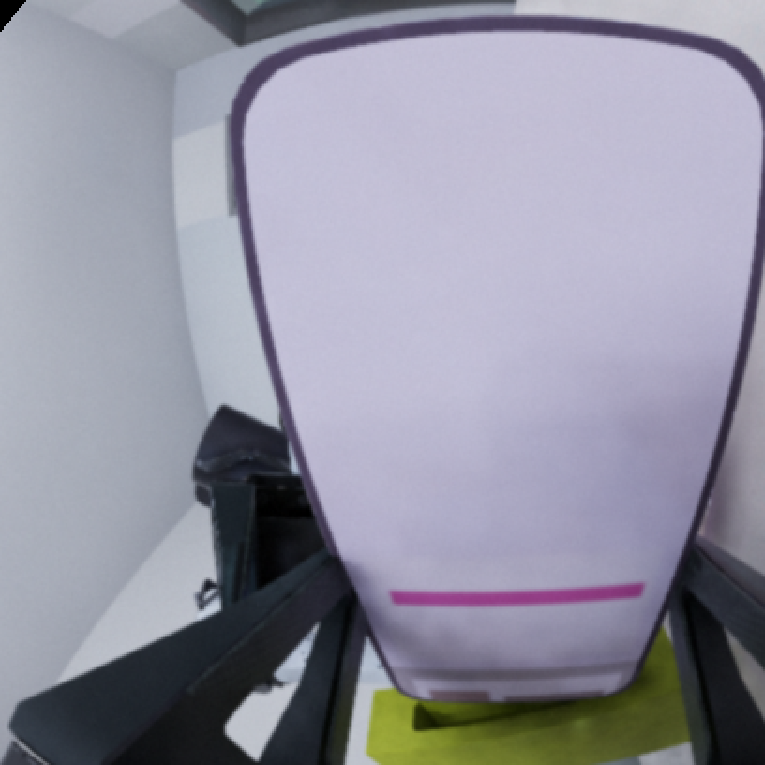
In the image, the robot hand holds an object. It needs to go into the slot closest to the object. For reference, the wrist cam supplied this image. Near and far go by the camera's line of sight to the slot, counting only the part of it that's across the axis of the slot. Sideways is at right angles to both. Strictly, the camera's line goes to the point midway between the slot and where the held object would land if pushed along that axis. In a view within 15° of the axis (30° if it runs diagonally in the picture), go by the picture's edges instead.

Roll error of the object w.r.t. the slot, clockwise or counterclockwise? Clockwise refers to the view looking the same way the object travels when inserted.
clockwise
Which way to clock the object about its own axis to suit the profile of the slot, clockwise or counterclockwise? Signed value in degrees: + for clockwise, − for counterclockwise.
-5.6
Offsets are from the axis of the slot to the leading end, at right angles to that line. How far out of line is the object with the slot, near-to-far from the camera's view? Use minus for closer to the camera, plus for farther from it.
-1.7 mm
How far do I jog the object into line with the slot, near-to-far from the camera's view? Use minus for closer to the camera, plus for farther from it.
+1.7 mm
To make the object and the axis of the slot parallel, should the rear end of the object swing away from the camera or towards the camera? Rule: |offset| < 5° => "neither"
away
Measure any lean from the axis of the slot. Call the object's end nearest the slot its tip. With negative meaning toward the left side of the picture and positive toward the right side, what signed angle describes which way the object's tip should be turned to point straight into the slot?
+10.4°
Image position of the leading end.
x=515, y=691
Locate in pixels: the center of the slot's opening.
x=520, y=698
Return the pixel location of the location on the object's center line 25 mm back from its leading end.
x=514, y=658
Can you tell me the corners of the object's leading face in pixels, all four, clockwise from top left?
x=417, y=677, x=612, y=673, x=616, y=697, x=414, y=701
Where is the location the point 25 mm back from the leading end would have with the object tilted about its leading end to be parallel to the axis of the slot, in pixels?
x=492, y=651
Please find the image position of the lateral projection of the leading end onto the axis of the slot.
x=513, y=687
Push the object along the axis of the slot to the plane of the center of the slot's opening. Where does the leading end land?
x=521, y=702
